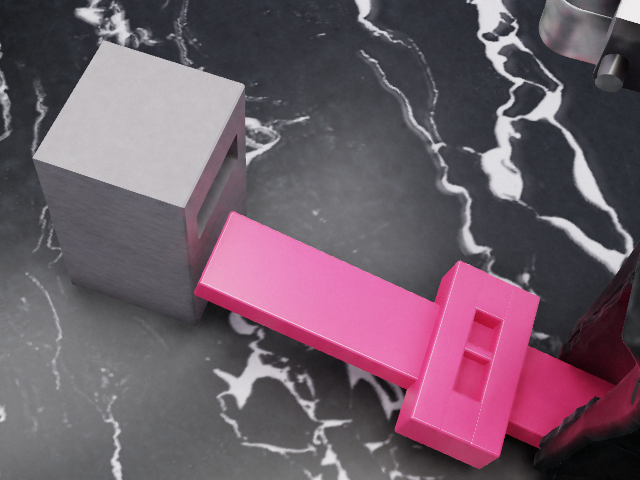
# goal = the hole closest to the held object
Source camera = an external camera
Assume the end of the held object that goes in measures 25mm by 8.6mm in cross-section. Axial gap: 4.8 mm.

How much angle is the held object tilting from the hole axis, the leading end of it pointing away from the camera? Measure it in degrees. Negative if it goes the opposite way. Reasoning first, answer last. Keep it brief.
If it were straight, the held object would be seen about 78° from end-on
It's seen about 90° from end-on
Its back end leans 90 - 78 = 12° away from the camera, so its leading end points towards the camera
=> -12
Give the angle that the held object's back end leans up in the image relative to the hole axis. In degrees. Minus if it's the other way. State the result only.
-6
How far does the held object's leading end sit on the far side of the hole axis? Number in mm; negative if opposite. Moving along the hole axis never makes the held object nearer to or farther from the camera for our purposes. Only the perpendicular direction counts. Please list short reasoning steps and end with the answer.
Leading end at (212, 251), hole at (218, 186)
Gap along the axis ≈ 4.8 mm
Pushed straight in, it lands at (196, 246)
Its miss has a component of 1.5 px towards the camera
Scale that way ≈ 0.83 px/mm
Offset = 1.5 / 0.83 = 1.8 mm
=> -1.8
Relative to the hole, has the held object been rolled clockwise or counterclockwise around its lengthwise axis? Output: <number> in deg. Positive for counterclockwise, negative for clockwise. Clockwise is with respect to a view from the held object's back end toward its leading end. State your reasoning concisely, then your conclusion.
Across its leading end, its midline runs from (195, 288) to (228, 216)
Matched to the hole, that would run from (195, 289) to (228, 215)
So it's rolled about 1° clockwise
=> -1
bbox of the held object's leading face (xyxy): [192, 209, 231, 295]
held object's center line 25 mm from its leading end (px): (293, 288)
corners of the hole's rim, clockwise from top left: (237, 132), (237, 159), (198, 240), (196, 215)
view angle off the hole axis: 77 degrees
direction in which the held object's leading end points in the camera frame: [-0.91, -0.41, -0.09]
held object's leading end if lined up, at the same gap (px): (233, 191)
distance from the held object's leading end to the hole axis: 18.0 mm
